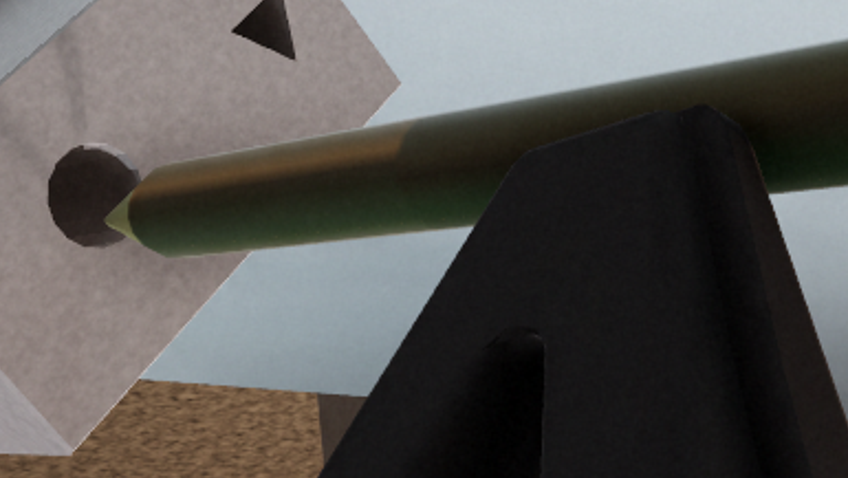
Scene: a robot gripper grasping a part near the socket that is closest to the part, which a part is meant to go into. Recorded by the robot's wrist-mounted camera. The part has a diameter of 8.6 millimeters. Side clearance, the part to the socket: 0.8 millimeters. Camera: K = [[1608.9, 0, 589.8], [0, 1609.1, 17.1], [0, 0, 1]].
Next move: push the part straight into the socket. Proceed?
Not yet. Move the part 2.6 mm toward the top of the picture and 0.6 mm further from the camera. Then push it straight in.
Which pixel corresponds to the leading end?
[108, 220]
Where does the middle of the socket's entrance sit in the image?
[96, 195]
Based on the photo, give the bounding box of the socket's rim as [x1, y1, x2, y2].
[47, 143, 143, 247]
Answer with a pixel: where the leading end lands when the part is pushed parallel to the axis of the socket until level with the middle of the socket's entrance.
[95, 222]
